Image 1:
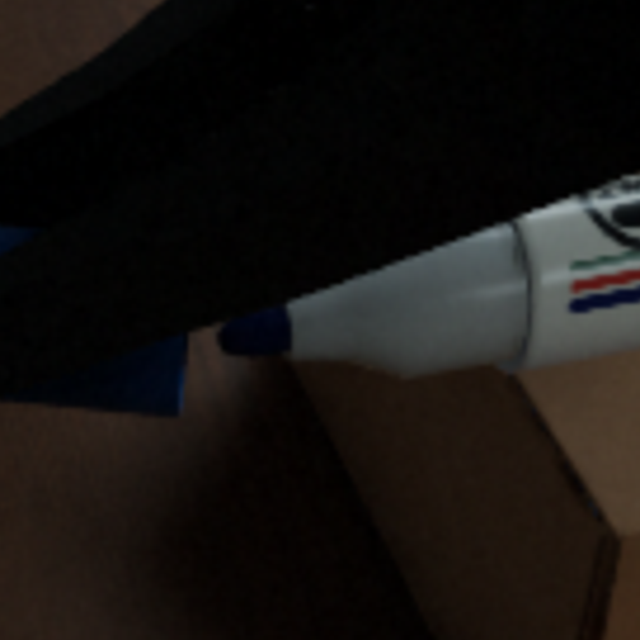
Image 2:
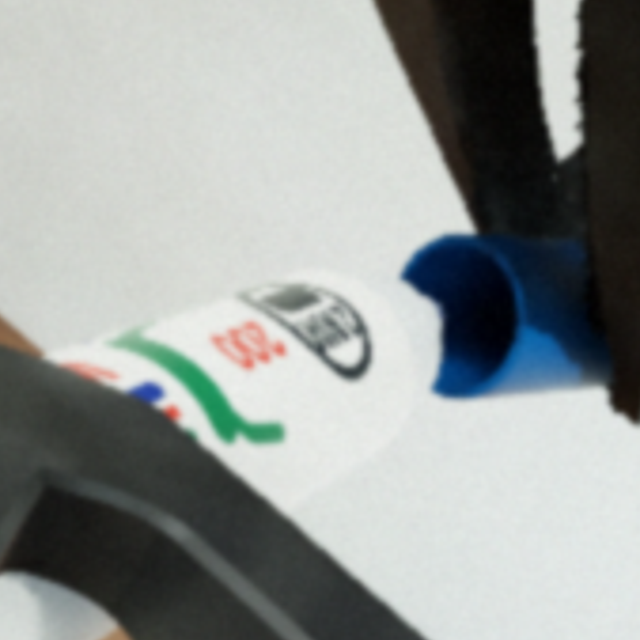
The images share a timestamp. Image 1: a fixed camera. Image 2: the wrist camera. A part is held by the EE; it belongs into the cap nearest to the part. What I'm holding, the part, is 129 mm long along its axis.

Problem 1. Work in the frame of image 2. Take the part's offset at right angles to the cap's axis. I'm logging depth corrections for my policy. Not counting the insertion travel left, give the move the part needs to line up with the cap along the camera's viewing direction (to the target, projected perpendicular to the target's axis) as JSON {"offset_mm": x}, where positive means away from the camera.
{"offset_mm": -1}
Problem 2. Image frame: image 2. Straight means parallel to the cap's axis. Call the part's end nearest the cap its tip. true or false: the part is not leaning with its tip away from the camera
false
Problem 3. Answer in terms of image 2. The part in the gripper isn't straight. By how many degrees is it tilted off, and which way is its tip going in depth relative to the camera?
16.9°, tip away from the camera
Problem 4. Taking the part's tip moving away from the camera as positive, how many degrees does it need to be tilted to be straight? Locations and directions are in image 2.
-16.9°
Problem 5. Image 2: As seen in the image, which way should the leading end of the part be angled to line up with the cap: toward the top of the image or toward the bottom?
bottom
